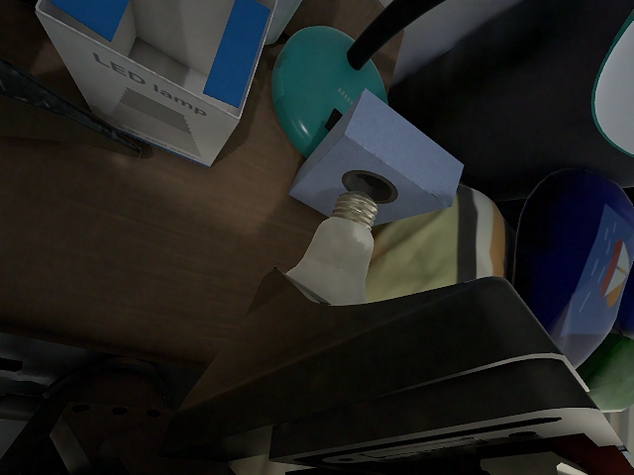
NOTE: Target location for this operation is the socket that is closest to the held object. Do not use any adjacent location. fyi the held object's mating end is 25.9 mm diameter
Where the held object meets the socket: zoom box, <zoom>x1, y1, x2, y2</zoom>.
<zoom>260, 110, 460, 310</zoom>
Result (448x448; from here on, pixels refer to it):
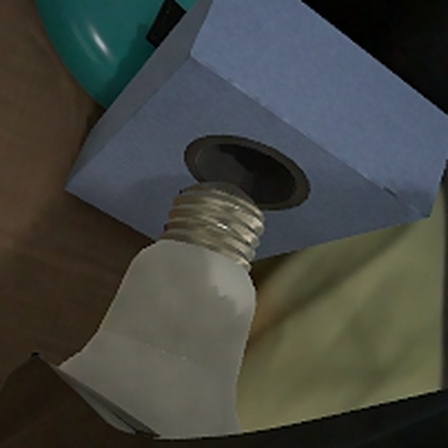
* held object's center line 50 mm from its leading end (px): (165,359)
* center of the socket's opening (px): (244,175)
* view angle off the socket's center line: 61.1°
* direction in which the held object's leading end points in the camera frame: [0.36, -0.92, 0.14]
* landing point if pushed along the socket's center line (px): (240,159)
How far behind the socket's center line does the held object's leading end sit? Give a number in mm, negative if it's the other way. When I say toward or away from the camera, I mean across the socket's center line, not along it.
-7.8
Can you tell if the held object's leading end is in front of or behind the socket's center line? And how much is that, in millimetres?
in front, 7.8 mm
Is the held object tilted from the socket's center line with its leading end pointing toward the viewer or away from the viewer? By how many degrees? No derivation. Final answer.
toward, 6.1°
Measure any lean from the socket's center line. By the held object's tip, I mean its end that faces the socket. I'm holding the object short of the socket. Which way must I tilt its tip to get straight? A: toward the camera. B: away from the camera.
B
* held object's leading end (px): (228,188)
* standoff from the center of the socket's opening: 9.7 mm
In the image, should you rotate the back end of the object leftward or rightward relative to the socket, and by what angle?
Leftward, 1.8°
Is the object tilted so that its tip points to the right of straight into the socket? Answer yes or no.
no
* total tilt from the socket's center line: 6.4°
